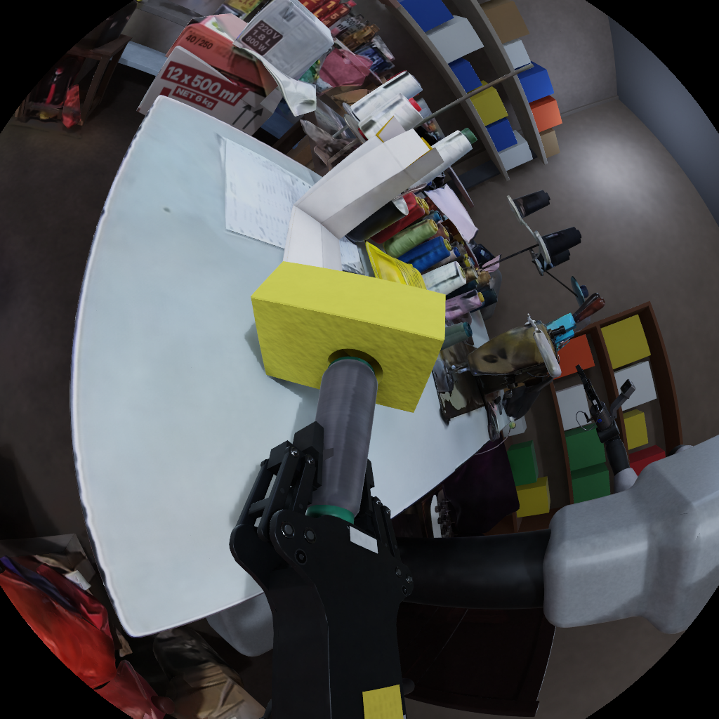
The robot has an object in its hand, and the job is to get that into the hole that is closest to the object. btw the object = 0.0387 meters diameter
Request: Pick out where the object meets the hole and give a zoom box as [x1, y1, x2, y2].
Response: [170, 280, 460, 570]
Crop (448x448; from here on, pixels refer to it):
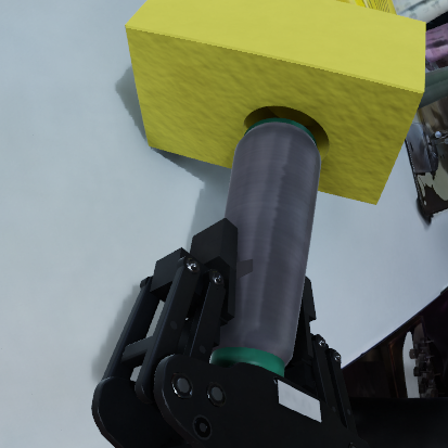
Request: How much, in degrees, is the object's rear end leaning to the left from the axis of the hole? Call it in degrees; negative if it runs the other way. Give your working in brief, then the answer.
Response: Leading end at (279, 147)
50 mm back along its center line: (266, 234)
If it were straight, that would be at (247, 240)
The difference has a component of 15.9 px to the right
At about 2.6 px/mm, that's 15.9 / 2.6 = 6.1 mm
Its rear end leans asin(6.1 / 50) = 7° that way, so its leading end points to the left
=> -7
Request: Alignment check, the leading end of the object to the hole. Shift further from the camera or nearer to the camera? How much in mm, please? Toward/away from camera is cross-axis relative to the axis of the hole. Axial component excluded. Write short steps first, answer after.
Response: Leading end at (279, 147), hole at (285, 139)
Gap along the axis ≈ 6.1 mm
Pushed straight in, it lands at (282, 138)
Its miss has a component of 0.1 px nearer to the camera
Scale that way ≈ 1.39 px/mm
Offset = 0.1 / 1.39 = 0.1 mm
=> 0.1 mm further
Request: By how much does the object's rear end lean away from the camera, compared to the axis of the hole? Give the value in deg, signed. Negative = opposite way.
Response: -10
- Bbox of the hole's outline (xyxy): [242, 105, 329, 168]
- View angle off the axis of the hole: 50 deg
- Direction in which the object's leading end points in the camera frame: [0.08, -0.62, 0.78]
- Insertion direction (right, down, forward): [0.23, -0.70, 0.68]
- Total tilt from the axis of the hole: 12 deg
